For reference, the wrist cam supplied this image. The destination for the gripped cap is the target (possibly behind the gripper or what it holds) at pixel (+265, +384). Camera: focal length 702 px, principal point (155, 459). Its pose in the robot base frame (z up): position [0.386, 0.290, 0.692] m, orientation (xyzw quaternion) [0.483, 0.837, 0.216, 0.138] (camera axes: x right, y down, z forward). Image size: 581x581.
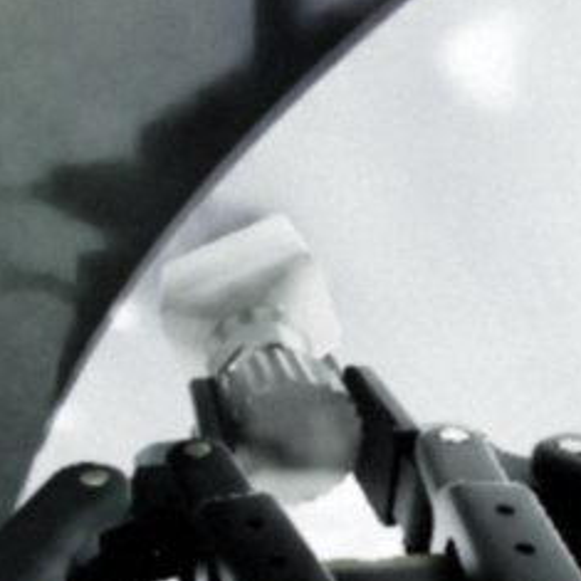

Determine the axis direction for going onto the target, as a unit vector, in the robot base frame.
[0.00, 0.00, -1.00]

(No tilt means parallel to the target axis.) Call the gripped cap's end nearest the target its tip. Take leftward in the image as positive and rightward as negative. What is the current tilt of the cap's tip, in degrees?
3.9°

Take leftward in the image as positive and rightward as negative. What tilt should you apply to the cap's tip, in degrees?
-3.9°

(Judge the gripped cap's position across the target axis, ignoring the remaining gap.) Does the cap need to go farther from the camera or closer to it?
Farther from the camera, by 4 mm.

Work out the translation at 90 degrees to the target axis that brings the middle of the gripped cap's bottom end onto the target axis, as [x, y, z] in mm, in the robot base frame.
[3.4, 3.0, 0.0]

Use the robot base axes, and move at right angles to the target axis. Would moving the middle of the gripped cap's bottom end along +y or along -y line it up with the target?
+y

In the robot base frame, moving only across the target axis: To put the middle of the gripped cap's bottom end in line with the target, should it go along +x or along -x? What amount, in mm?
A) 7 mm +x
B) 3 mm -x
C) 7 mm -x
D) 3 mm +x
D

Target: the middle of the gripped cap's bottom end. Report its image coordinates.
(276, 411)

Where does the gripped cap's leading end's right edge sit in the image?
(342, 389)

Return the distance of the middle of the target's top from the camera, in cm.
20.0 cm

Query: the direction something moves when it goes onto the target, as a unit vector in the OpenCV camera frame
[0.02, -0.49, 0.87]

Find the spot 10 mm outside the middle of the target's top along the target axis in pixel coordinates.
(270, 399)

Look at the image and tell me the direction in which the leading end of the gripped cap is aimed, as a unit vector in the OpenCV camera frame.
[-0.04, -0.48, 0.88]

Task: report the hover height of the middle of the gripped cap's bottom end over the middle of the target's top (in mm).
27 mm

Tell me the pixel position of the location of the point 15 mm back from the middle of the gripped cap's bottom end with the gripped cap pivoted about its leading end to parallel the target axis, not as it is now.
(284, 440)

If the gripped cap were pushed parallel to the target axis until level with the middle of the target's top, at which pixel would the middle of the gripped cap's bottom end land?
(263, 369)

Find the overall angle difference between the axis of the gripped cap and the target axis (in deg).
3.9 degrees
